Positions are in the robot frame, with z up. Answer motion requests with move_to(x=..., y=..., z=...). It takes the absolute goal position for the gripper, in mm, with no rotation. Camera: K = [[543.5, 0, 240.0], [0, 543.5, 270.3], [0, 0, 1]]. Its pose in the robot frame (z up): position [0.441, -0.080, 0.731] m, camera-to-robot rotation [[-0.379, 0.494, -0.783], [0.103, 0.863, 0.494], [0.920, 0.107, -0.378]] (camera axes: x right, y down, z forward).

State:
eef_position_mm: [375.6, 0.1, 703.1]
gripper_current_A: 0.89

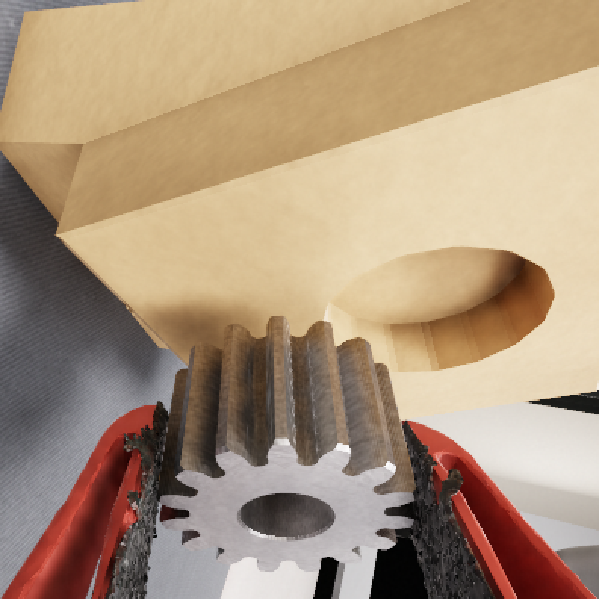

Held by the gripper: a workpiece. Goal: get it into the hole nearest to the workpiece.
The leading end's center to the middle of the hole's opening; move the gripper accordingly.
move_to(x=356.4, y=-8.4, z=729.0)

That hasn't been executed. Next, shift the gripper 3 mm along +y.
move_to(x=375.6, y=3.1, z=703.1)
